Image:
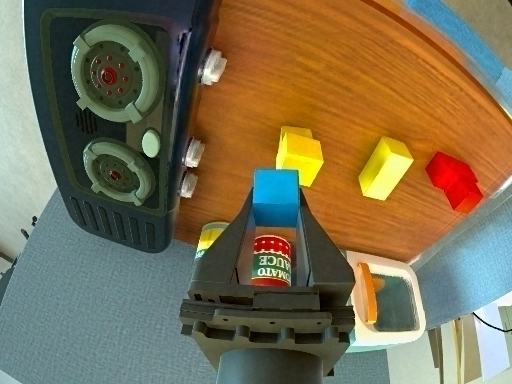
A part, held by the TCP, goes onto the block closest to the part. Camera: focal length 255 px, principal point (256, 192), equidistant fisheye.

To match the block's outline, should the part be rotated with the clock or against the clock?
with

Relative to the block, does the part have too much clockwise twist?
No.

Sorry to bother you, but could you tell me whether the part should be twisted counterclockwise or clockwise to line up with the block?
Clockwise

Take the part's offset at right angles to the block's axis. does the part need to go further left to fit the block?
no

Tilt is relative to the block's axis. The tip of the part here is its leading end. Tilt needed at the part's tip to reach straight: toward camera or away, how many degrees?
Away, 6°

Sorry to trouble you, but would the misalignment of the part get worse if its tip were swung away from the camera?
No

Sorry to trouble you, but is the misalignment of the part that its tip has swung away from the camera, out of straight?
No

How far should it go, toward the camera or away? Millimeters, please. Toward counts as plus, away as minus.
-7 mm

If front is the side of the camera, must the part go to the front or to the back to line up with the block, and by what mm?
To the back, 7 mm.

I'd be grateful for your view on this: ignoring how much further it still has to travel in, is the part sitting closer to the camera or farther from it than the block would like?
closer
